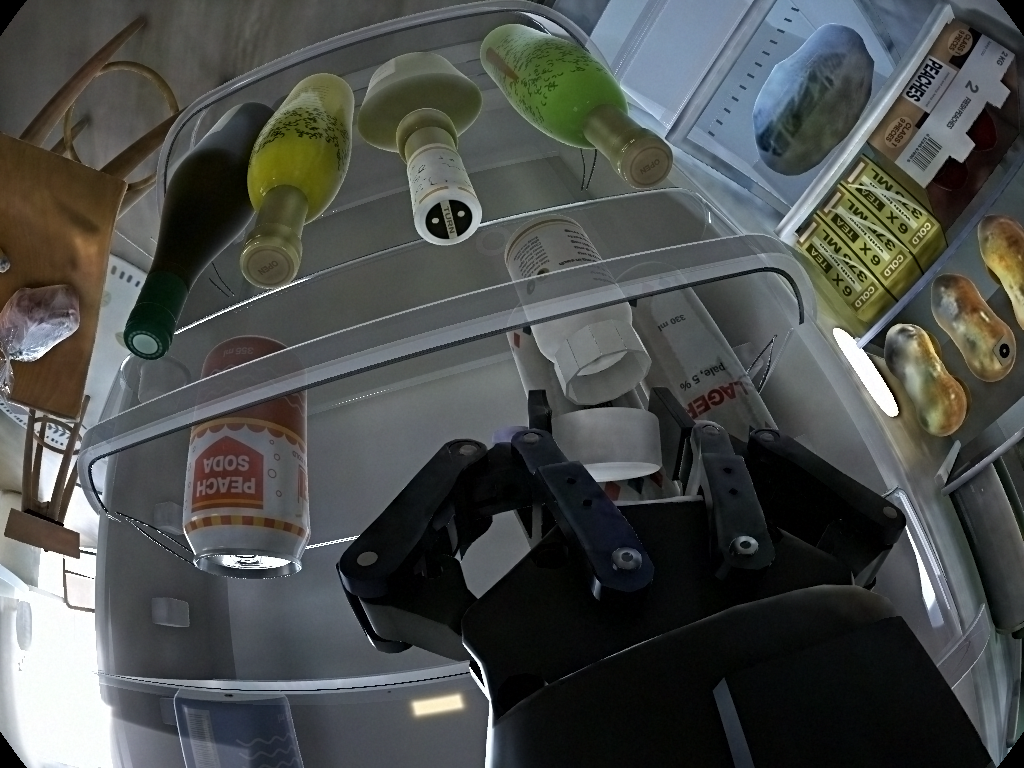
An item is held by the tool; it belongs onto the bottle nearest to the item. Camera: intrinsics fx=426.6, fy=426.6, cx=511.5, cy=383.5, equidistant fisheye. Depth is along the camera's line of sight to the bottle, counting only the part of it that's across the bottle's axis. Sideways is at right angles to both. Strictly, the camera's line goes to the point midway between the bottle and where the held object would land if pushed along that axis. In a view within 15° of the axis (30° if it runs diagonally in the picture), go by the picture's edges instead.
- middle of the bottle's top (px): (609, 379)
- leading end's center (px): (601, 425)
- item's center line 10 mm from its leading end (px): (602, 450)
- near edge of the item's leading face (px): (590, 408)
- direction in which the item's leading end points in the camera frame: [0.00, -0.93, 0.37]
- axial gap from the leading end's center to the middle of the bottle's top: 17.8 mm
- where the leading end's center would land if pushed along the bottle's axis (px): (585, 387)
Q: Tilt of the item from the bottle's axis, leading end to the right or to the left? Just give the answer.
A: right
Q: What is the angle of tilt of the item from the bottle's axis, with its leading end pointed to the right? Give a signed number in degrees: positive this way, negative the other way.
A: 17
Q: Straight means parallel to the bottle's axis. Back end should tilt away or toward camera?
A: toward
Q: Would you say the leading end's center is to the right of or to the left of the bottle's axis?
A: left
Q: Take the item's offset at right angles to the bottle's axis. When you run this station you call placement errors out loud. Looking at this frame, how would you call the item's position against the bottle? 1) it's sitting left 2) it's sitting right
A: 1
